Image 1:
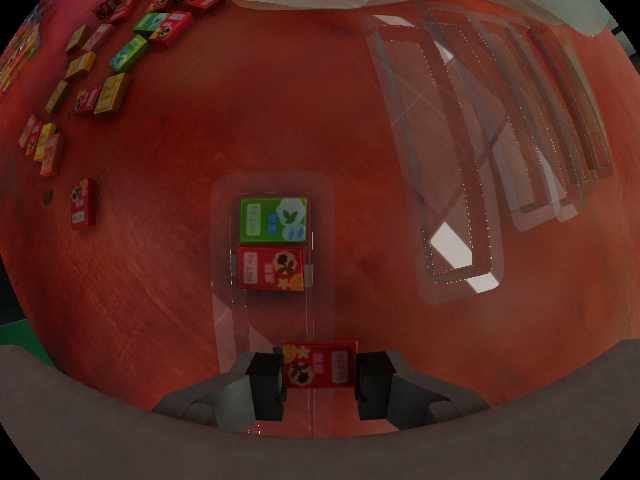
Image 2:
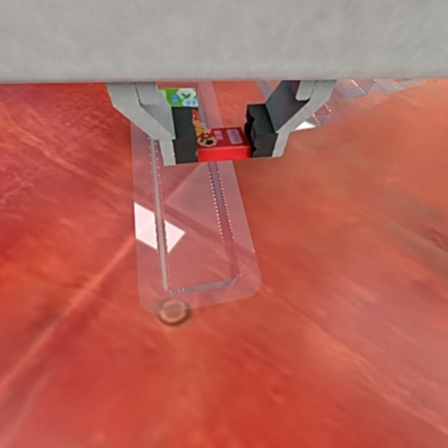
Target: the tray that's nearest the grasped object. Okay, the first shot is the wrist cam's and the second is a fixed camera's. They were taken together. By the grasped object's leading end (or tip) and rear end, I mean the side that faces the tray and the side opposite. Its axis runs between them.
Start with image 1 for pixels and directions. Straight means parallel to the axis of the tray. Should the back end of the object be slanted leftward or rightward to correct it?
It should be slanted rightward.
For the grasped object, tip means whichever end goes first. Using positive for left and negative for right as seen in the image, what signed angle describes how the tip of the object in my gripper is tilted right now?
-2°
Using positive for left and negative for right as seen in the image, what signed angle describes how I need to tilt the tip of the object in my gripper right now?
2°
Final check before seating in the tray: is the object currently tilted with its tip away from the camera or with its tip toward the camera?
It is tilted with its tip 10° away from the camera.
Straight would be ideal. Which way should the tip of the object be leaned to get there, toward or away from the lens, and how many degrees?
Toward the lens, 10°
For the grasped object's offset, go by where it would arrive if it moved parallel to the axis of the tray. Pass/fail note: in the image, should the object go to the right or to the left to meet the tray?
To the left
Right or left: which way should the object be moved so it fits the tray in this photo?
left
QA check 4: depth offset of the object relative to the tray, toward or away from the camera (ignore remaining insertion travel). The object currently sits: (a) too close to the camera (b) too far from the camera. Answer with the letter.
a
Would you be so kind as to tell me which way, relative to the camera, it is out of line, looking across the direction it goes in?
Toward the camera
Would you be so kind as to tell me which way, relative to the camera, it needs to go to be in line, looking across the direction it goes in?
Away from the camera
